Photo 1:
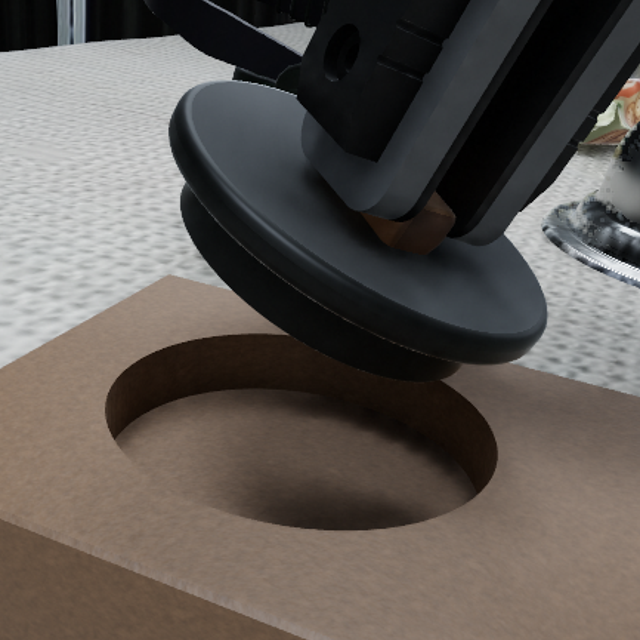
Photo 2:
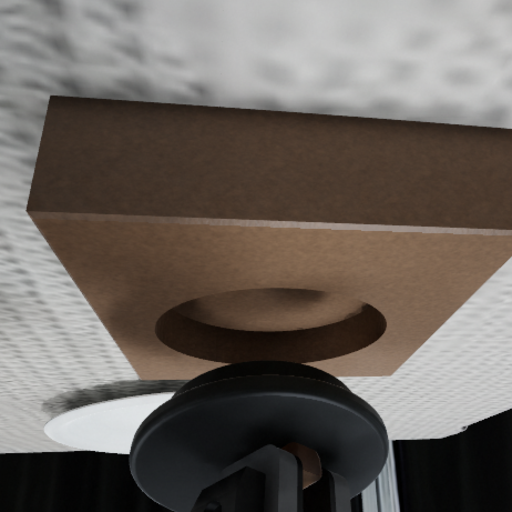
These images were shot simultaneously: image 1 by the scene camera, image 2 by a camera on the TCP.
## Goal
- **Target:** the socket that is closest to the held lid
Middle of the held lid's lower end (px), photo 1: (327, 268)
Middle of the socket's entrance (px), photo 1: (301, 413)
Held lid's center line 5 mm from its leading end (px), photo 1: (345, 241)
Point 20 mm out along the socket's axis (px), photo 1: (318, 293)
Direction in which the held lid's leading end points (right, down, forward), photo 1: [-0.46, 0.70, 0.54]
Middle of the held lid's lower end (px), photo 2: (263, 422)
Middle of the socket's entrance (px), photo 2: (274, 334)
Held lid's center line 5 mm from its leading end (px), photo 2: (263, 439)
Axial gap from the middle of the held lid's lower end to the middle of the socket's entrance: 23.1 mm
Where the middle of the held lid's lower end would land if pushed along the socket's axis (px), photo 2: (263, 334)
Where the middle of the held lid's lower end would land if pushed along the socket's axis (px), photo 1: (307, 406)
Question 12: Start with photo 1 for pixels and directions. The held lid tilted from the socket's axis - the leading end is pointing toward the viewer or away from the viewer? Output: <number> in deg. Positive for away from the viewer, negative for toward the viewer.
7
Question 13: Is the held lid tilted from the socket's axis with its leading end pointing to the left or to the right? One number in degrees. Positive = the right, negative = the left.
-23
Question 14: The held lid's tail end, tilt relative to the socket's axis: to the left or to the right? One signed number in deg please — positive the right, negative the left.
23
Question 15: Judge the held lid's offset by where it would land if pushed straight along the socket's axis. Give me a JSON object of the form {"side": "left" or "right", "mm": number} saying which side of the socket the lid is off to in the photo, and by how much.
{"side": "right", "mm": 0.8}
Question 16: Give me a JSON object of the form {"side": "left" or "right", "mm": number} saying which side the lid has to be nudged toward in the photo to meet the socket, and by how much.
{"side": "left", "mm": 0.8}
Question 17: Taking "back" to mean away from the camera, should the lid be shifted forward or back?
forward
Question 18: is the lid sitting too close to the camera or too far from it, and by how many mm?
too far from the camera, 2.7 mm
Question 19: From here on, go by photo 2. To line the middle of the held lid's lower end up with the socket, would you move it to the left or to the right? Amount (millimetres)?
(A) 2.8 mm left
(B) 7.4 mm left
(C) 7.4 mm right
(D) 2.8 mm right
D
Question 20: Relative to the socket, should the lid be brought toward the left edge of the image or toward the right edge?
It should be brought toward the right edge.
